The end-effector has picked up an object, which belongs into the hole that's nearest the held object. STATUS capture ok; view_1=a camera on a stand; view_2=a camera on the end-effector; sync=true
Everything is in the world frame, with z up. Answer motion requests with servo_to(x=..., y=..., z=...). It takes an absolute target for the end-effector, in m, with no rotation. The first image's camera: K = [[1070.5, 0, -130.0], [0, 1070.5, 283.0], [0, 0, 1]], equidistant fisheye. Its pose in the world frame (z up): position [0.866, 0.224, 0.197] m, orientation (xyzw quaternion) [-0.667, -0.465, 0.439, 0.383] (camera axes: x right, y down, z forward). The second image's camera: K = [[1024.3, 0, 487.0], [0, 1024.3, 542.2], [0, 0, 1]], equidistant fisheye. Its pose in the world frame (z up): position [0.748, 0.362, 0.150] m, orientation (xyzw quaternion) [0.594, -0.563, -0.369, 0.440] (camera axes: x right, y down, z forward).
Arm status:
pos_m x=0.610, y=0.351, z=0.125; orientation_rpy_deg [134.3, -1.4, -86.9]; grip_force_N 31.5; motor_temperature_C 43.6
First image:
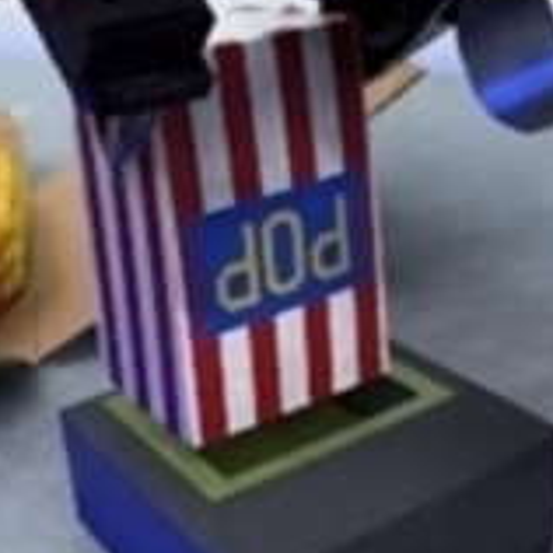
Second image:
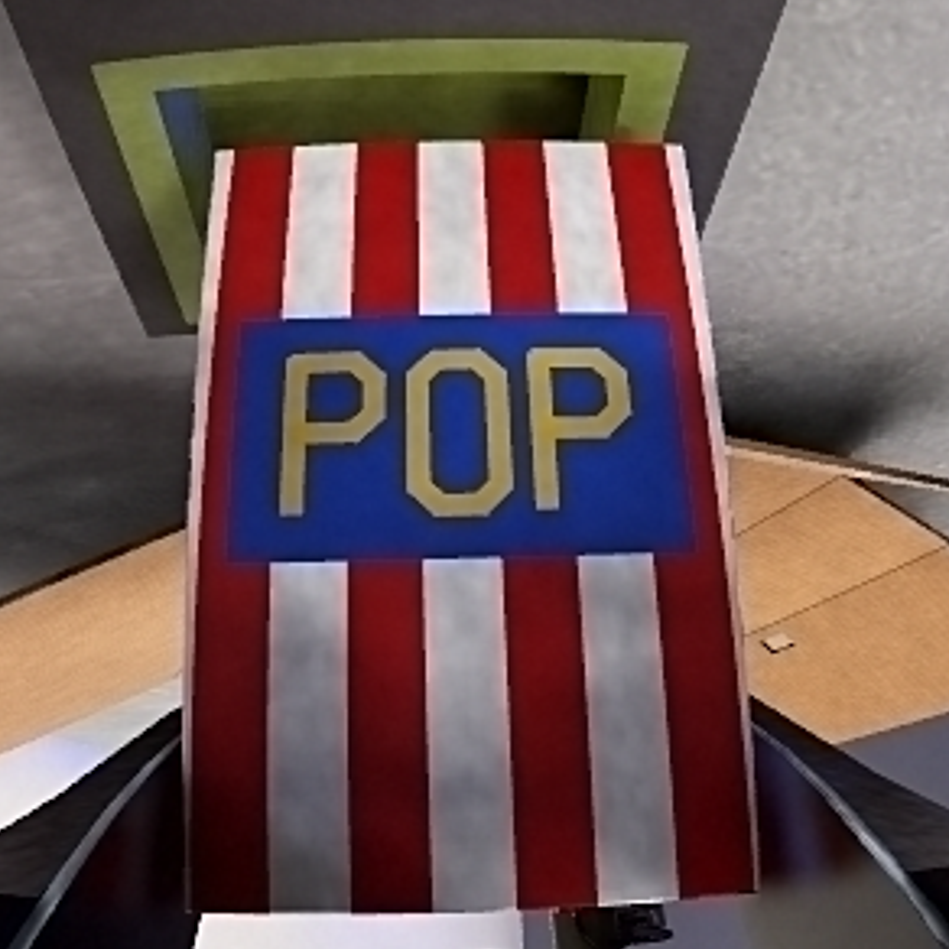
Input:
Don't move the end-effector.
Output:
servo_to(x=0.610, y=0.351, z=0.125)
